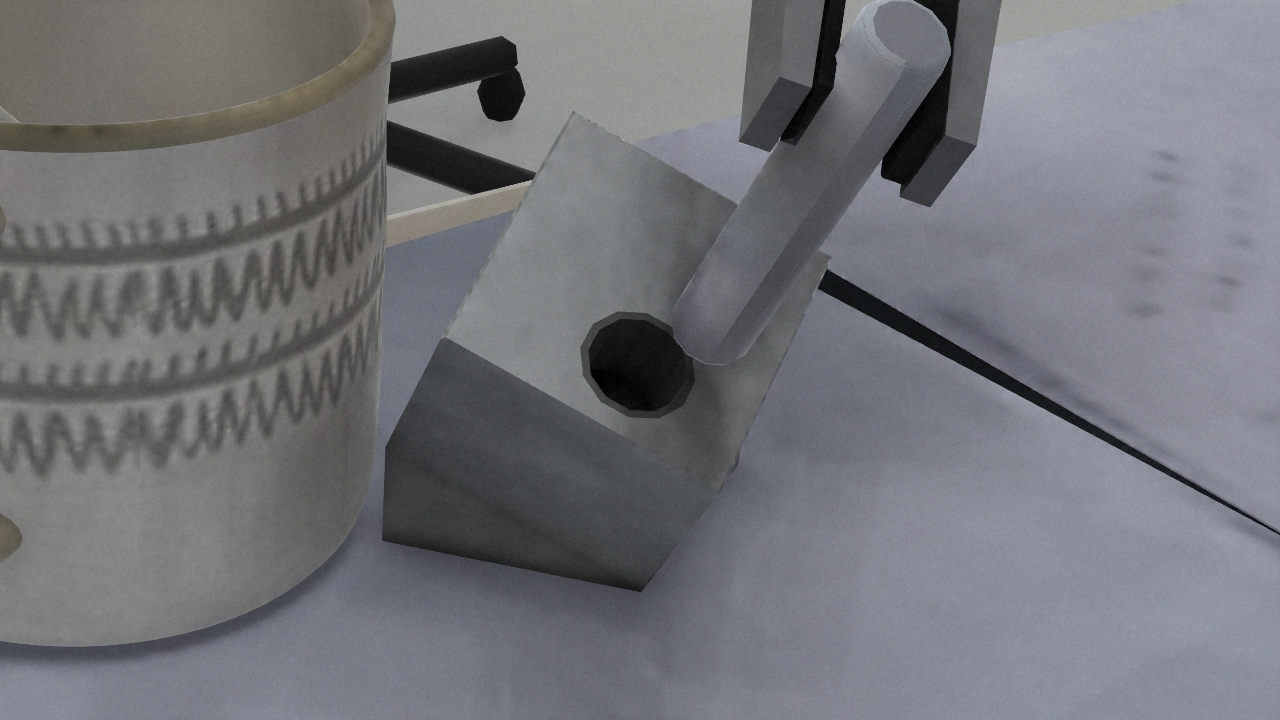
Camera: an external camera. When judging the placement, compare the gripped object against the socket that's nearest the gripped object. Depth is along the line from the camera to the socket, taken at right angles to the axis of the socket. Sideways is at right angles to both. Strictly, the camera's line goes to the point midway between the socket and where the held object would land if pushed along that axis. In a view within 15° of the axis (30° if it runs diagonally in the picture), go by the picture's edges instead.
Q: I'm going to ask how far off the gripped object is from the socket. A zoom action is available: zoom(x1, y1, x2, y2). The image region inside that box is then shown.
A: zoom(490, 190, 860, 560)
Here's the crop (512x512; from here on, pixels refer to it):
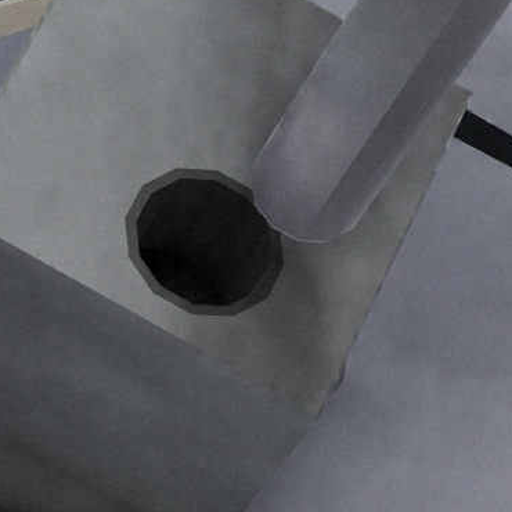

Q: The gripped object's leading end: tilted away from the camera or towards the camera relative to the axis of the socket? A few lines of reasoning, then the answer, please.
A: If it were straight, the gripped object would be seen about 34° from end-on
It's seen about 38° from end-on
Its back end leans 38 - 34 = 4° away from the camera, so its leading end points towards the camera
=> Towards

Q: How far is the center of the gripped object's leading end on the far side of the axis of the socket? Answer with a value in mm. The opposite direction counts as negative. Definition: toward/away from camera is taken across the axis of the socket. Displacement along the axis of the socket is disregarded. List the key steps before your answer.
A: Leading end at (301, 197), socket at (204, 241)
Gap along the axis ≈ 10.8 mm
Pushed straight in, it lands at (267, 245)
Its miss has a component of 32.8 px away from the camera
Scale that way ≈ 8.31 px/mm
Offset = 32.8 / 8.31 = 3.9 mm
=> 3.9

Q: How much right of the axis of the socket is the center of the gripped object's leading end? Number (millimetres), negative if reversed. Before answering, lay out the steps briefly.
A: Leading end at (301, 197), socket at (204, 241)
Gap along the axis ≈ 10.8 mm
Pushed straight in, it lands at (267, 245)
Its miss has a component of 53.8 px right
Scale that way ≈ 9.84 px/mm
Offset = 53.8 / 9.84 = 5.5 mm
=> 5.5
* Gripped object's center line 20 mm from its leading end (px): (374, 88)
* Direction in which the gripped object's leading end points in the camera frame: [-0.32, 0.51, 0.80]
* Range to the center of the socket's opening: 34.9 cm
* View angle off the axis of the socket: 32 deg
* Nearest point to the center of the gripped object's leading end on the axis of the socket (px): (237, 193)
